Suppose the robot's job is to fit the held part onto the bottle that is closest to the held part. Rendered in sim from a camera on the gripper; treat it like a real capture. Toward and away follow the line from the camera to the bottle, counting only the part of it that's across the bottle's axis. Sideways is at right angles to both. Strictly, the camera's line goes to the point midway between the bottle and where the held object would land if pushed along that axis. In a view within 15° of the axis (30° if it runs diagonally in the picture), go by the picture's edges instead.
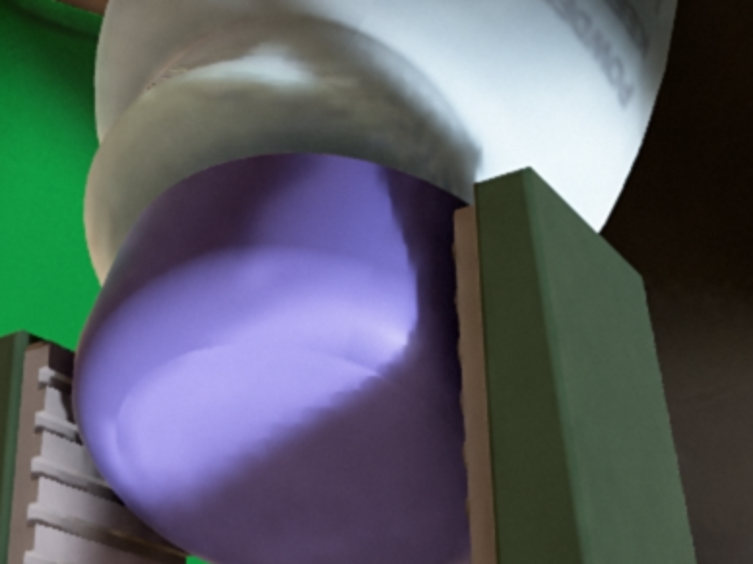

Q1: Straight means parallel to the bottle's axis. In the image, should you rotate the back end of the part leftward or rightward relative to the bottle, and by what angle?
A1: Leftward, 9°

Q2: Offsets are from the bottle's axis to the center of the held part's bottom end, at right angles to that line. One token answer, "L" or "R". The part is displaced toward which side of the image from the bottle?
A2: R

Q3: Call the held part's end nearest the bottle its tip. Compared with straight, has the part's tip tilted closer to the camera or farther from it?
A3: Closer to the camera.

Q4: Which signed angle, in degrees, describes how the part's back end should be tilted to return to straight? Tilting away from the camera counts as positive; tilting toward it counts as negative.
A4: -11°

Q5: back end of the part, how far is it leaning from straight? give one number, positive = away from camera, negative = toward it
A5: +11°
